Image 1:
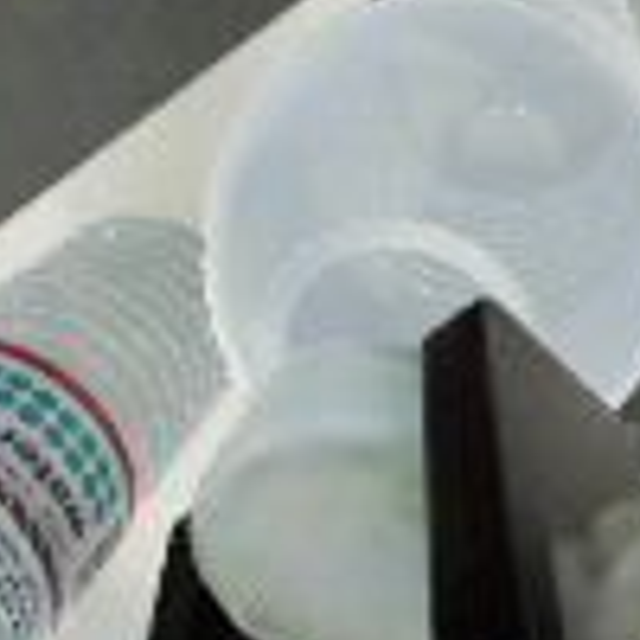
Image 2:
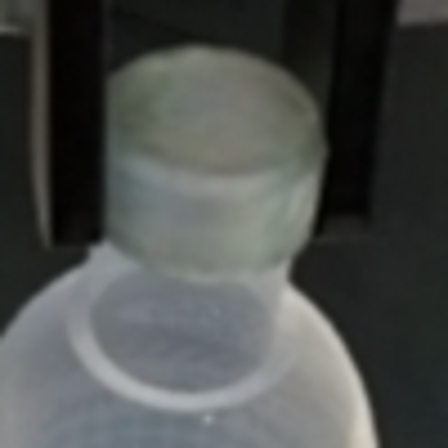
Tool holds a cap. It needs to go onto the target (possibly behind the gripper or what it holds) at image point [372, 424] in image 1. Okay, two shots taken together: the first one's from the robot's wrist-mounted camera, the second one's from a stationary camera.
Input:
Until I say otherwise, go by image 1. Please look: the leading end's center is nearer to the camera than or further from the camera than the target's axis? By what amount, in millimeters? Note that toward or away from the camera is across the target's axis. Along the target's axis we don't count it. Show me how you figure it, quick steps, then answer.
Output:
Image 1: leading end at (380, 473), target at (372, 424)
Image 2: leading end at (201, 201), target at (191, 238)
Let g be the gap along the axis, d the offset away from image 1's camera, and s the offset to the right in image 1
s ≈ 2.3 mm
In image 1 it looks 3.9 mm out along the axis: 0.51 g + 0.86 d - 0.02 s = 3.9
In image 2 it looks 0.7 mm across the axis (right is positive): 0.73 d - 0.68 s = 0.7
Solving: g = 2.5 mm, d = 3.1 mm
Final answer: 3.1 mm further
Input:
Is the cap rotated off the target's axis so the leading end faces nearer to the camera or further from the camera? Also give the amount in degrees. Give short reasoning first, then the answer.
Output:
If it were straight, the cap would be seen about 33° from end-on
It's seen about 34° from end-on
Its rear end leans 34 - 33 = 1° further from the camera, so its leading end points nearer to the camera
Final answer: 1 degree nearer
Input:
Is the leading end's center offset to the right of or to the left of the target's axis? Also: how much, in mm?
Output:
2.3 mm right
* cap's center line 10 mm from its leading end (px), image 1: (357, 537)
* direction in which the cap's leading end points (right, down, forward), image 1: [0.15, -0.48, 0.86]
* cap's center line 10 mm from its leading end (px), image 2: (209, 137)
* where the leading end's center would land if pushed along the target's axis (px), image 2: (200, 217)
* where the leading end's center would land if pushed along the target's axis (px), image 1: (385, 459)
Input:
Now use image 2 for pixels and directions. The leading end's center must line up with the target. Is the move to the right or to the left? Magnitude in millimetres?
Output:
0.7 mm left
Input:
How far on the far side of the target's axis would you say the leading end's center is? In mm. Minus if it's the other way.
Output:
3.8
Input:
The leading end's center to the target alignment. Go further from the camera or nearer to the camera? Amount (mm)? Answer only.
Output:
3.8 mm nearer
